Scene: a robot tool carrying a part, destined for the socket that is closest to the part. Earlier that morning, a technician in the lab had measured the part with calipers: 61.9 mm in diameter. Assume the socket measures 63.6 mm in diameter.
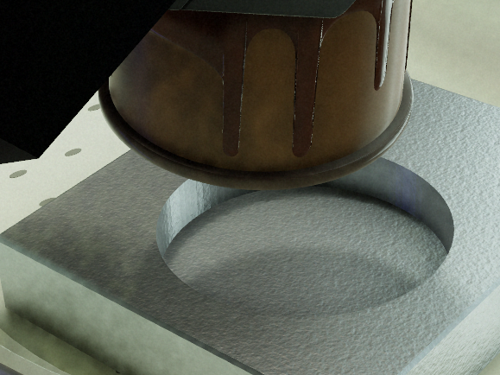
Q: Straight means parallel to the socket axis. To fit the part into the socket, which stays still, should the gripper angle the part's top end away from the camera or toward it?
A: Angle the top end 5 degrees away from the camera.

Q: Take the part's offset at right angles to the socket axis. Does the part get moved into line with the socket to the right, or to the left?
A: right

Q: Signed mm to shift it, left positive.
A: -10 mm

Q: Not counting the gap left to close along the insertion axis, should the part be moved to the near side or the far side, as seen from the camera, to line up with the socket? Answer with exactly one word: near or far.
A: far

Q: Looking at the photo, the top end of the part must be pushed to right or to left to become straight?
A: left

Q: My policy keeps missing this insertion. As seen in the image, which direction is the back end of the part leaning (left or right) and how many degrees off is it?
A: Right, 5 degrees
